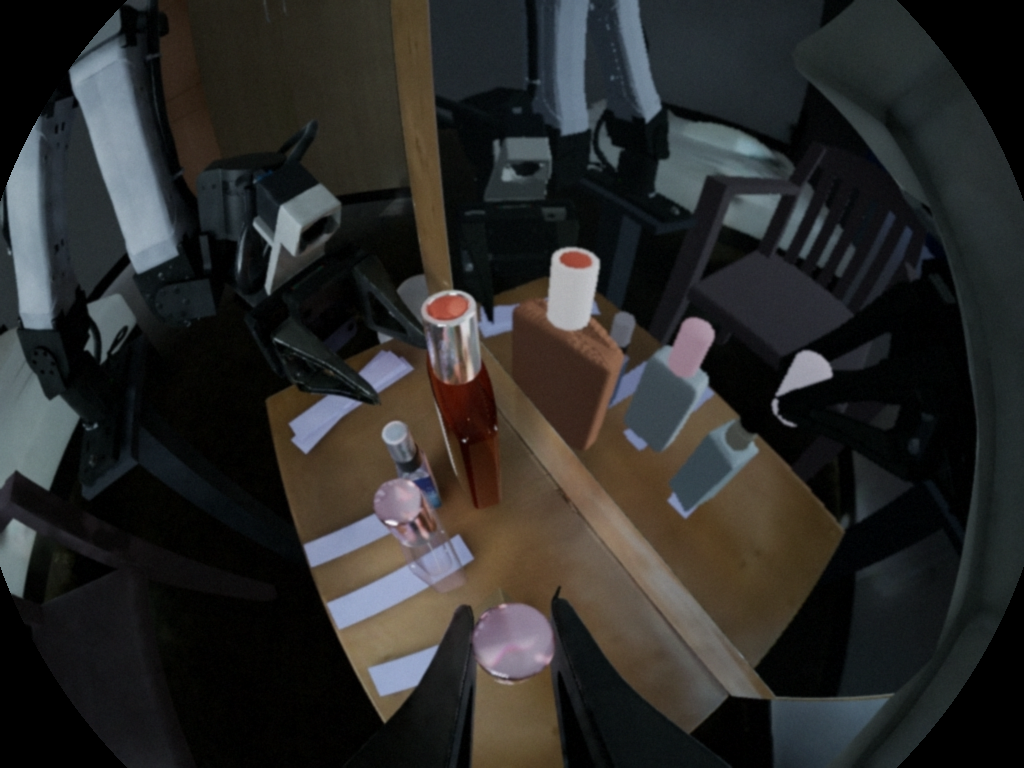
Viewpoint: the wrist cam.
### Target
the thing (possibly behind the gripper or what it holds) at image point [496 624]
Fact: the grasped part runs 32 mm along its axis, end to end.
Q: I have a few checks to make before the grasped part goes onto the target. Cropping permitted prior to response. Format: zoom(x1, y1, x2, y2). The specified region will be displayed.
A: zoom(410, 550, 590, 730)
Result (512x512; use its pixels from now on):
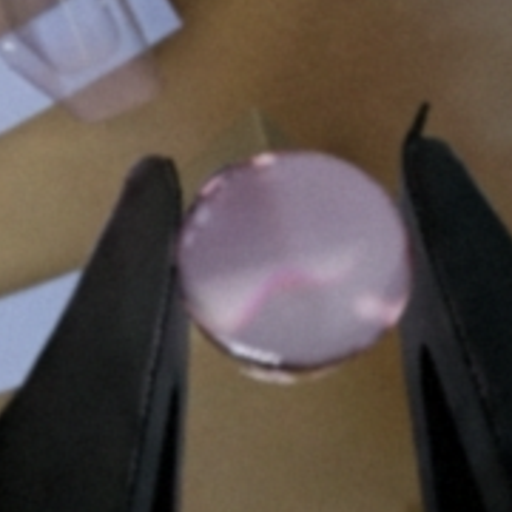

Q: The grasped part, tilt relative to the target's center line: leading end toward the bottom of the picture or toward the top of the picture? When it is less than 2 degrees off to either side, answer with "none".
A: Down

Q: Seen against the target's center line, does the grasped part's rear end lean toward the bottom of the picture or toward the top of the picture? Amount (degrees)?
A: 9 degrees up

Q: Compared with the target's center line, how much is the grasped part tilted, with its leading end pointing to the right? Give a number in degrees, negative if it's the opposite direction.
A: -1

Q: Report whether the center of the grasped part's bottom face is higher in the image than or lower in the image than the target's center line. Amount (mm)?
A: 9.9 mm lower

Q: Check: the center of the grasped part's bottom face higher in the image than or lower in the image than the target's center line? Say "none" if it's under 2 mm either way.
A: Lower

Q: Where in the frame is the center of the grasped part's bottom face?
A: (288, 296)

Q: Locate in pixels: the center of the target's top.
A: (246, 211)

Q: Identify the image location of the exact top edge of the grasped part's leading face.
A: (288, 212)

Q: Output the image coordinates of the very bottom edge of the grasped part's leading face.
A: (288, 382)

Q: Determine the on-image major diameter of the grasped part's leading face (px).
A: 186

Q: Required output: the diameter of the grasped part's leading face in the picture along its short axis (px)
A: 168

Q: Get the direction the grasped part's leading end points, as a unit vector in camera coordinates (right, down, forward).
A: [-0.02, 0.74, 0.67]

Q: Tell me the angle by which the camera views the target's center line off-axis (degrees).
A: 3

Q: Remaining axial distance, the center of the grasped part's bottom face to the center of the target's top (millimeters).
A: Can't tell exactly when looking along the axis: roughly 11 to 25 mm. A look from the side would settle it.

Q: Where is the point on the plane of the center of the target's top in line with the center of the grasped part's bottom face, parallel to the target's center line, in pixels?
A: (287, 291)
